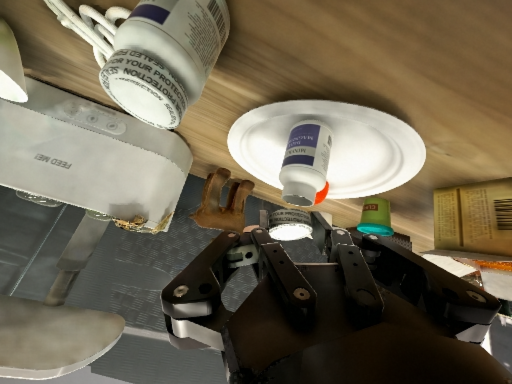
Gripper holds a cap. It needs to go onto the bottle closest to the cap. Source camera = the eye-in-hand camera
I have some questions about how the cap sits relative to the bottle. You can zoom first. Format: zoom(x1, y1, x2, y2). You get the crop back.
zoom(240, 160, 340, 260)
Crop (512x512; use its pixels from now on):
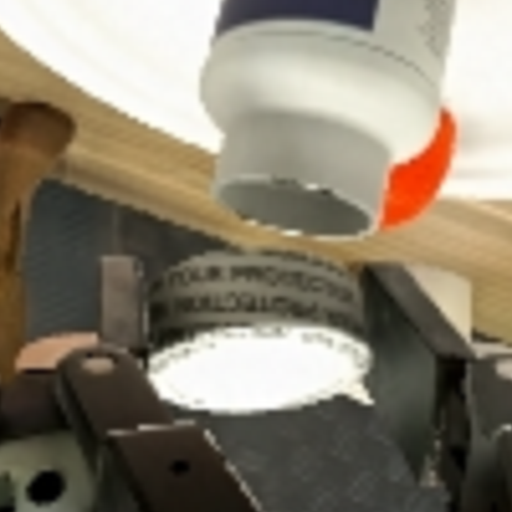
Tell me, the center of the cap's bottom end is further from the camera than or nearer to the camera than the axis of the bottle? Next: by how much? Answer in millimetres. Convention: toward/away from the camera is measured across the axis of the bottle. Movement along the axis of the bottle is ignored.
Unclear from this view: somewhere between 11.0 mm nearer and 3.0 mm further. A closer look or another angle would help.
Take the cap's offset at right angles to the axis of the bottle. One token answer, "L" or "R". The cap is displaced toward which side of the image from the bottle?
L
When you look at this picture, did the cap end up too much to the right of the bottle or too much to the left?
left
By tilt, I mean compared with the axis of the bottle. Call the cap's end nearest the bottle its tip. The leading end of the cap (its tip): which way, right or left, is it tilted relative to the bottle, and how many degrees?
Left, 17°
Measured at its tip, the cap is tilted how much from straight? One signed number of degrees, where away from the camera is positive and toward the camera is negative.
+15°
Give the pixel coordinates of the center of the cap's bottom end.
[246, 295]
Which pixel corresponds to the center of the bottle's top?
[292, 210]
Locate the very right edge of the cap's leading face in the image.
[354, 291]
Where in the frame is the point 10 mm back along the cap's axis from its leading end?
[252, 346]
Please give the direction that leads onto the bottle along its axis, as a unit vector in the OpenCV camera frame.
[0.27, -0.92, 0.30]
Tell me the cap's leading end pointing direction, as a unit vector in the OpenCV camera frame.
[-0.01, -0.83, 0.56]
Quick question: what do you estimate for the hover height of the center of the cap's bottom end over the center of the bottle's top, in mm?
18.7
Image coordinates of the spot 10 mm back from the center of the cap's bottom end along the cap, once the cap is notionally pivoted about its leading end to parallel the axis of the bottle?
[234, 348]
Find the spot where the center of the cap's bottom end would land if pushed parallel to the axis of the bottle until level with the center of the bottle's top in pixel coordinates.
[267, 199]
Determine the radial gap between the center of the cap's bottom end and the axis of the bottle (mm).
5.8
